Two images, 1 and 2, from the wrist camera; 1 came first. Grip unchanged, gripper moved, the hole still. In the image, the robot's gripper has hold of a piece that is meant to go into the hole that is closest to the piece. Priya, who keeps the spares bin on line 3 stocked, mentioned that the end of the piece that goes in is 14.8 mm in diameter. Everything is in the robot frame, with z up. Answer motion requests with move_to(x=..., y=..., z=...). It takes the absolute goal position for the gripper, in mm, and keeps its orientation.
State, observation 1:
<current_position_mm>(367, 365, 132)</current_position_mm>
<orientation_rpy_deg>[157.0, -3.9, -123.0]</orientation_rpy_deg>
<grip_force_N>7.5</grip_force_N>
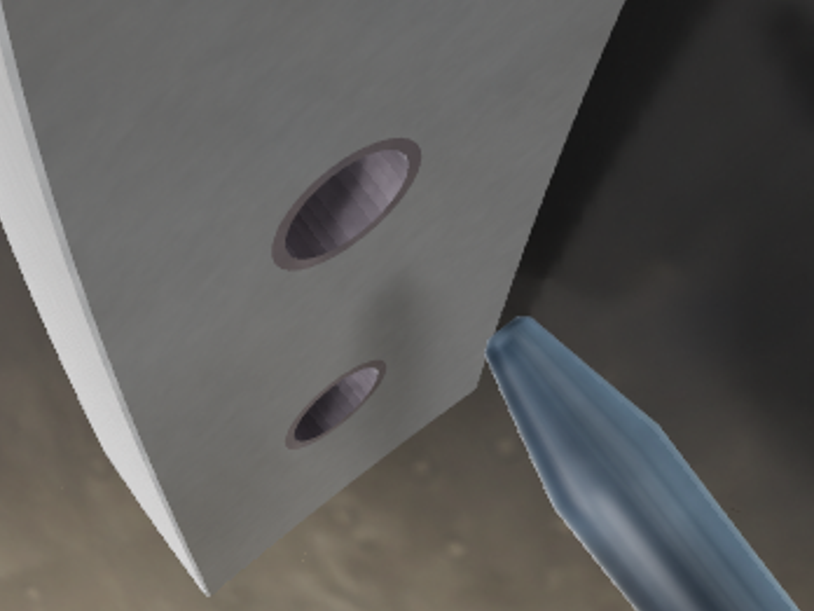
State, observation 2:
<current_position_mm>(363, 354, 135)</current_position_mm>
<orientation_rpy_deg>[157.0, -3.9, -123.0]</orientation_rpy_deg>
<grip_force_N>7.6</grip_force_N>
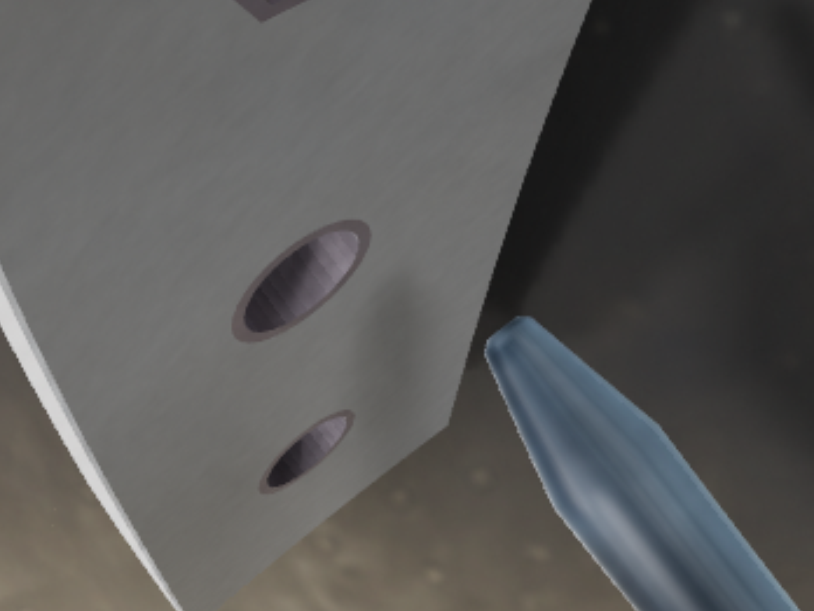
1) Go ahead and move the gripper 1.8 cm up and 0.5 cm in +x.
move_to(x=368, y=354, z=153)

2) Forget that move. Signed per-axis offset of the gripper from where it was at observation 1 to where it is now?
(-4, -11, 3)
